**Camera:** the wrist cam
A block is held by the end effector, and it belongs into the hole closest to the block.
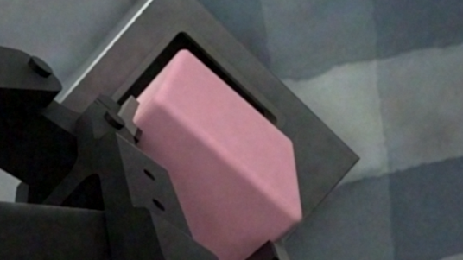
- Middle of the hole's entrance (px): [186, 128]
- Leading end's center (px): [192, 144]
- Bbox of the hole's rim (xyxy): [84, 28, 279, 221]
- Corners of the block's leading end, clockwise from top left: [184, 46], [294, 142], [199, 231], [94, 146]
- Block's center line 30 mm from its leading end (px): [180, 186]
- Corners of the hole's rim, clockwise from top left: [181, 28], [279, 120], [189, 221], [84, 138]
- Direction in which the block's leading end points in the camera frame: [0.10, -0.35, 0.93]
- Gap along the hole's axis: 11.2 mm
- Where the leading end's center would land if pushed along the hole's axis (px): [185, 136]
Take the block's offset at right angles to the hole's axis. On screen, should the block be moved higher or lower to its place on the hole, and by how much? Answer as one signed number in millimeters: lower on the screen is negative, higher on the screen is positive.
+2.7 mm
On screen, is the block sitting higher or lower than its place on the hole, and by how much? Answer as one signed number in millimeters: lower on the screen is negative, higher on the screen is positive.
-2.7 mm
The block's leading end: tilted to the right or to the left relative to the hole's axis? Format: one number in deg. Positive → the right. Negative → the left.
19
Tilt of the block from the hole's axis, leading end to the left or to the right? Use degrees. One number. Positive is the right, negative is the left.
19
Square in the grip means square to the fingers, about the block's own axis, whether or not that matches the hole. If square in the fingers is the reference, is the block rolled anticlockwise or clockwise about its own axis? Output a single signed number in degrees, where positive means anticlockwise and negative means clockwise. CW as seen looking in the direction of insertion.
1
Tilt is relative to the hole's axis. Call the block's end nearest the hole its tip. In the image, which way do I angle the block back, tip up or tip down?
Tip down
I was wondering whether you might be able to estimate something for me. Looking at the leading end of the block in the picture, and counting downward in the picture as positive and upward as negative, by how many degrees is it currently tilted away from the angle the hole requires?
-8°
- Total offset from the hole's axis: 2.7 mm
